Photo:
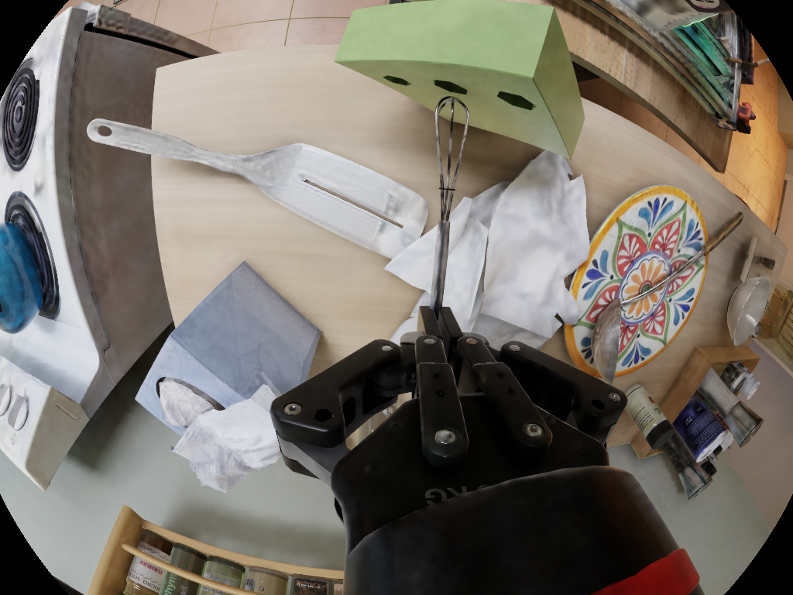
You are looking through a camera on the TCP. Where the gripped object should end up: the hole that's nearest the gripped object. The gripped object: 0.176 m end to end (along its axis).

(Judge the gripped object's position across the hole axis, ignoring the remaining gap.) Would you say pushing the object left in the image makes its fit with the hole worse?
No

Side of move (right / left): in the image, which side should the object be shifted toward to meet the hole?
Left

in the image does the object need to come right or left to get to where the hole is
left

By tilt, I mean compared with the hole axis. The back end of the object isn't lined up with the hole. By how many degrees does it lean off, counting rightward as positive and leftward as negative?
+14°

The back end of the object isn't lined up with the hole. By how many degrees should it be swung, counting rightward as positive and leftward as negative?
-14°

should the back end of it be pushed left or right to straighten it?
left

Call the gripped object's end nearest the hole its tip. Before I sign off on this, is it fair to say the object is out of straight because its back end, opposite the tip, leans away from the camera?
No
